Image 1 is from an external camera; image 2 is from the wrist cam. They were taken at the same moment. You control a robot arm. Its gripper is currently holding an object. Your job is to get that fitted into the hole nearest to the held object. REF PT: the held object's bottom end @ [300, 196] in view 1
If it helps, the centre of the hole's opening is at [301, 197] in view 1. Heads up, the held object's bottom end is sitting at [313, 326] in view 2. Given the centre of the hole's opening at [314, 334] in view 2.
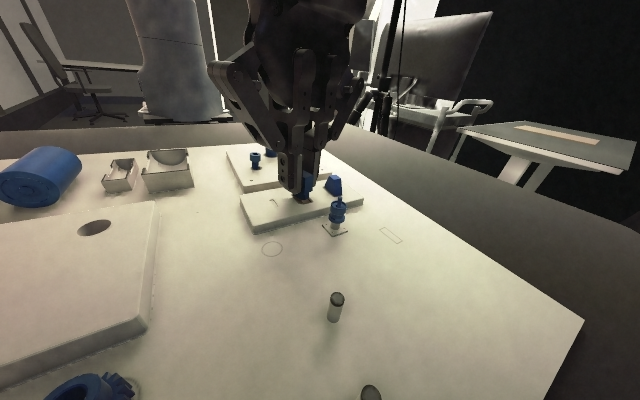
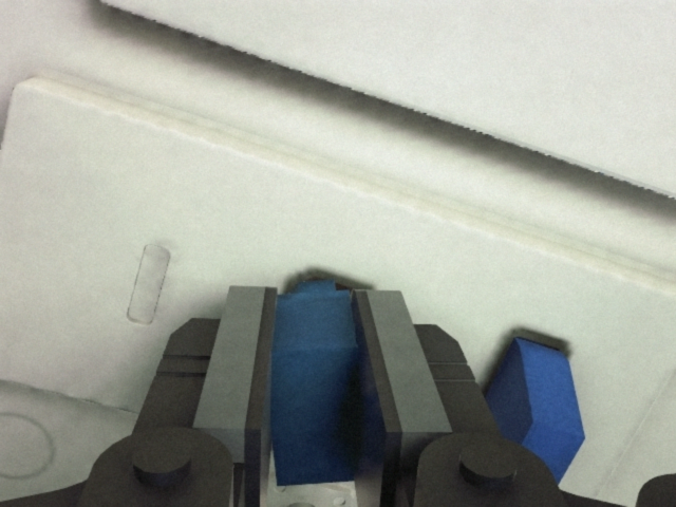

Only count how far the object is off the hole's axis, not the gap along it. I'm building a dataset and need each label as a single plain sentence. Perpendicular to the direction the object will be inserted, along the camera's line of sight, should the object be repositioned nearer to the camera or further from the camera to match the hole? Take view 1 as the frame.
It should be repositioned nearer to the camera.
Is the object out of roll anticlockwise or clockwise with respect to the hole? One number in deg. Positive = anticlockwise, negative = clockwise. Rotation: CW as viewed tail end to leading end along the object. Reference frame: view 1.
+22
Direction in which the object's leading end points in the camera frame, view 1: [-0.09, 0.85, 0.53]
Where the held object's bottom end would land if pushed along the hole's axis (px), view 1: [300, 197]
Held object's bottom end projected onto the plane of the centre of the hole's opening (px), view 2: [313, 324]
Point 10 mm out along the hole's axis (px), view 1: [301, 188]
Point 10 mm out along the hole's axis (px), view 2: [315, 366]
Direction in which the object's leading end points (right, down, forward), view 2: [-0.05, -0.37, 0.93]
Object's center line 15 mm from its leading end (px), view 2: [314, 374]
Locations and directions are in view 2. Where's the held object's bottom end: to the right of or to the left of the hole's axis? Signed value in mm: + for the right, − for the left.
-0.2
